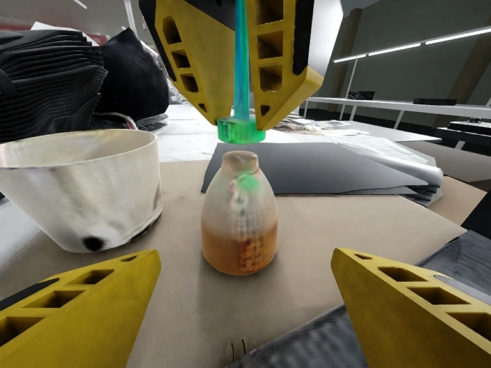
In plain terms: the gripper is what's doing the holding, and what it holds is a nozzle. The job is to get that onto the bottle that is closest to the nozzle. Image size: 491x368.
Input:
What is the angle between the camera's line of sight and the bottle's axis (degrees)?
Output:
70.9

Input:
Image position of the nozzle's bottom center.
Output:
[241, 138]

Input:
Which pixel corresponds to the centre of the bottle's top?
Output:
[240, 155]

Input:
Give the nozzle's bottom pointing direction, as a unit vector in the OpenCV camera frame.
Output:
[0.00, 0.87, 0.49]

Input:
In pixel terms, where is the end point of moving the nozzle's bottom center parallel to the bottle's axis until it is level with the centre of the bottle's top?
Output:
[241, 155]

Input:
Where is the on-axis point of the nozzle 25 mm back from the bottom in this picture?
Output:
[241, 96]

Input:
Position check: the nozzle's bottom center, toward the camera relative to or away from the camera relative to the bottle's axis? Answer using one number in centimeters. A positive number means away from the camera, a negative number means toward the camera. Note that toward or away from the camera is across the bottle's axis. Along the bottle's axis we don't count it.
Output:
0.13

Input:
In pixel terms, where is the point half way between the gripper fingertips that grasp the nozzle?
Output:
[241, 128]

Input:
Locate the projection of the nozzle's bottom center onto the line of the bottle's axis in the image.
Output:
[240, 138]

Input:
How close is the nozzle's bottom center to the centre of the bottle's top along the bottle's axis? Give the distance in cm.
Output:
1.20 cm

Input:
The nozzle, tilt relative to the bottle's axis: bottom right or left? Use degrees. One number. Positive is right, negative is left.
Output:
1.3
